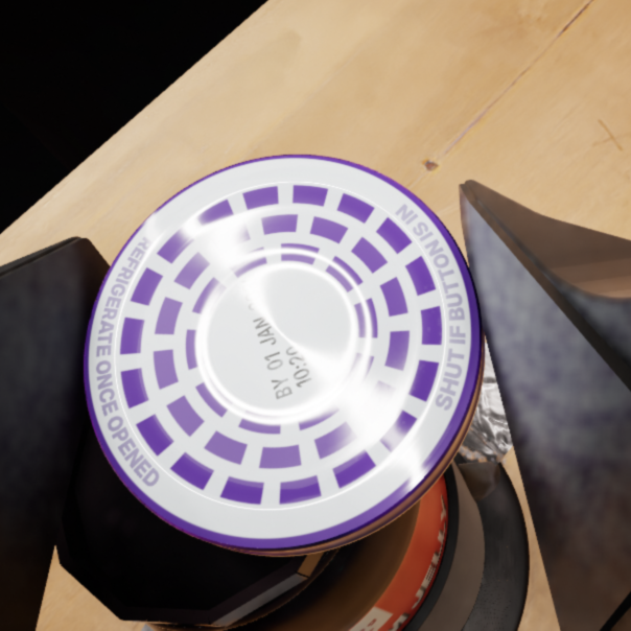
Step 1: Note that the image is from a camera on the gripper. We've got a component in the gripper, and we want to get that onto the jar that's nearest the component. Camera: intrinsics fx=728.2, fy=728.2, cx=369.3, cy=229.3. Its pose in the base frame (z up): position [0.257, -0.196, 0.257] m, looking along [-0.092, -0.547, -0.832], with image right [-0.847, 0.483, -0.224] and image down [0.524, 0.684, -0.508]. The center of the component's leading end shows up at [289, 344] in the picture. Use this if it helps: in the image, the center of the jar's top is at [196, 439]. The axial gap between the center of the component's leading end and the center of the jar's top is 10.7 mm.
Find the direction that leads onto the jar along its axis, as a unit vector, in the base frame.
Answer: [0.00, 0.00, -1.00]
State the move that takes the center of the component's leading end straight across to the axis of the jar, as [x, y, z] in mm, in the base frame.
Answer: [23.9, 0.3, 0.0]
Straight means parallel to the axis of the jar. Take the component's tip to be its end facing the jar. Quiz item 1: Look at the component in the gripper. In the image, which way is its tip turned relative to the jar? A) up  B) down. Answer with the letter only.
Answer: A
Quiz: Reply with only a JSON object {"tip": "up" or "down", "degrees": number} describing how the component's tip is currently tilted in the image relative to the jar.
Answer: {"tip": "up", "degrees": 8}
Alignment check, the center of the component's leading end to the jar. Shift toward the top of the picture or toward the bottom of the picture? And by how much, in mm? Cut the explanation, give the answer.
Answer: 12.1 mm down
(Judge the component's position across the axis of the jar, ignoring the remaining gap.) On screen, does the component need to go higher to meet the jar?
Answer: No
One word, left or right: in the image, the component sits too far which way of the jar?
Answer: right
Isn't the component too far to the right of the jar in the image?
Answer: Yes
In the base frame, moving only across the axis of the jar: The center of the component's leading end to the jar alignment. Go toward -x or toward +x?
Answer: +x
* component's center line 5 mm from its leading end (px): [283, 337]
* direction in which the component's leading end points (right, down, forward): [0.11, 0.39, 0.91]
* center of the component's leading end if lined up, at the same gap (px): [169, 422]
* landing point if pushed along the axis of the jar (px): [307, 366]
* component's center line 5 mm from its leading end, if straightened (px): [280, 333]
